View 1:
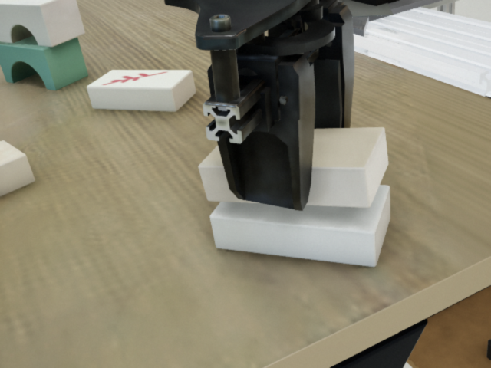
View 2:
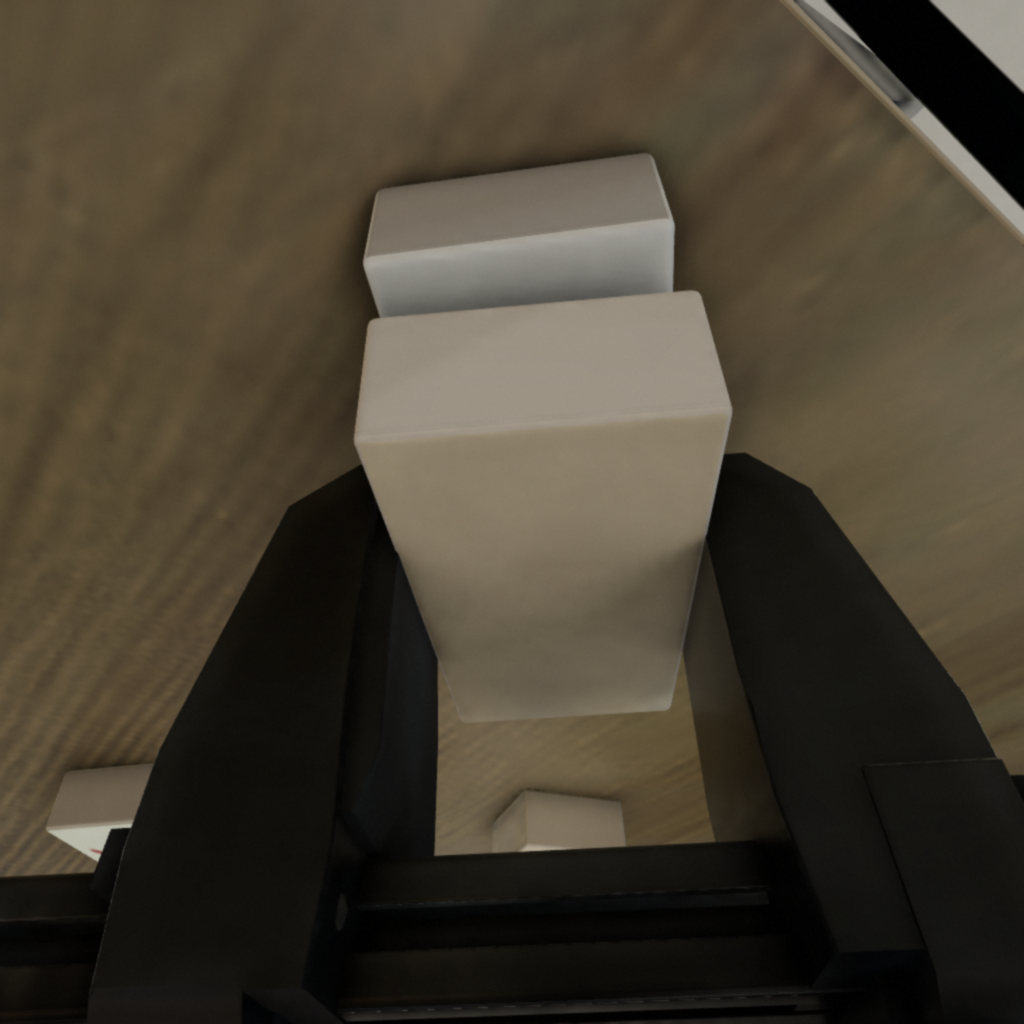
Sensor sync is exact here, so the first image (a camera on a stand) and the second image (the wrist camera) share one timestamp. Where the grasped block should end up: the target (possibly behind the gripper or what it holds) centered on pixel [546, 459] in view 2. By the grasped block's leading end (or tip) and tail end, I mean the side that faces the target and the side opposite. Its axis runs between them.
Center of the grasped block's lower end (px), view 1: (297, 183)
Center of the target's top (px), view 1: (299, 200)
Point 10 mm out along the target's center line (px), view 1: (297, 176)
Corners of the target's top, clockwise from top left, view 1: (238, 174), (390, 184), (376, 232), (208, 216)
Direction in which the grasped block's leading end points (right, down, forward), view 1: [0.21, 0.86, 0.46]
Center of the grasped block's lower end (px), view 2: (548, 504)
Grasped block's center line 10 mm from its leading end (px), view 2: (553, 576)
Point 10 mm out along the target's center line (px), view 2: (551, 521)
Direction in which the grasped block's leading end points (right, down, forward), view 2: [-0.03, -0.80, 0.59]
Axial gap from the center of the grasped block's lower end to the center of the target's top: 7 mm
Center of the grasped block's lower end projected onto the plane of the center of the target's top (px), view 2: (545, 462)
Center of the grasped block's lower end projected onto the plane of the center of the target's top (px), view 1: (298, 199)

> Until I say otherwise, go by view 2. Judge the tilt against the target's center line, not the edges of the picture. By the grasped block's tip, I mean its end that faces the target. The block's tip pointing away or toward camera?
toward

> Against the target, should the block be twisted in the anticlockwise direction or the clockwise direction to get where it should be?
anticlockwise

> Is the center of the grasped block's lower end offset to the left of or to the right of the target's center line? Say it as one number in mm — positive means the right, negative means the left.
0

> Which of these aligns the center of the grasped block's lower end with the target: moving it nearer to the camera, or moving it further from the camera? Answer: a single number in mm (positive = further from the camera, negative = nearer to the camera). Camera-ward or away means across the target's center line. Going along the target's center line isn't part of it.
0
